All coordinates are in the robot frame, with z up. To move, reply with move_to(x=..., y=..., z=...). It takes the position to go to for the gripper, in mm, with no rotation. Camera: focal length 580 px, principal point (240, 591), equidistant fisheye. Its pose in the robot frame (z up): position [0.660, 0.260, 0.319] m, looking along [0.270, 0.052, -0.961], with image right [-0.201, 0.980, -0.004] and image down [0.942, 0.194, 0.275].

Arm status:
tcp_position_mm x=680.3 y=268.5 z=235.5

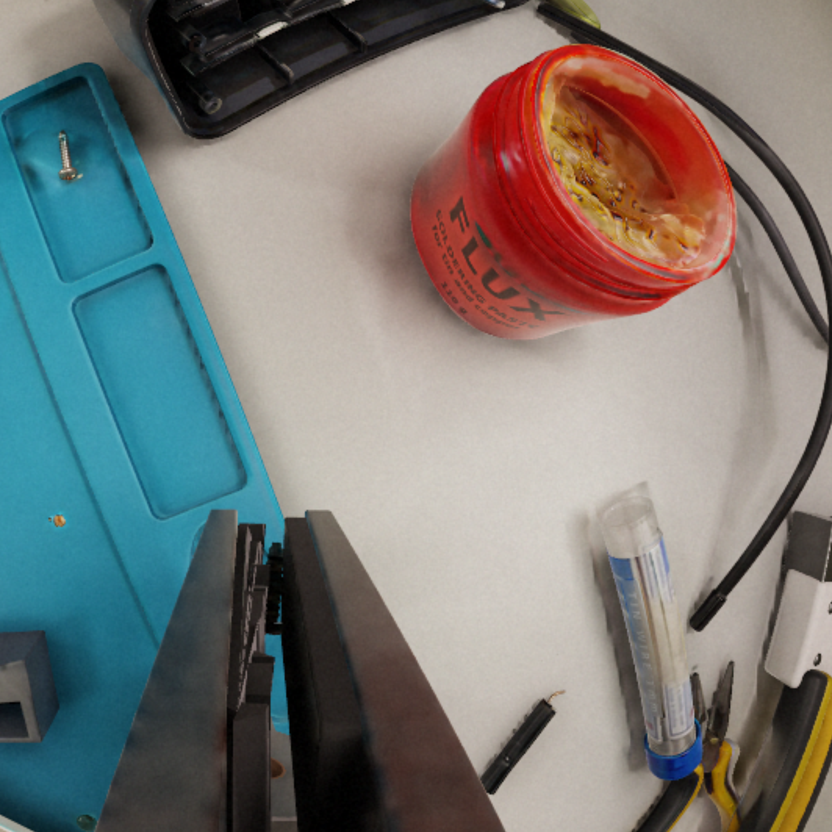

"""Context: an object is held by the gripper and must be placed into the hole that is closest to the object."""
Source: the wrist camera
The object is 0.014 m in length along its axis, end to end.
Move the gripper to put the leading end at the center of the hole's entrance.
move_to(x=700.9, y=272.0, z=239.2)
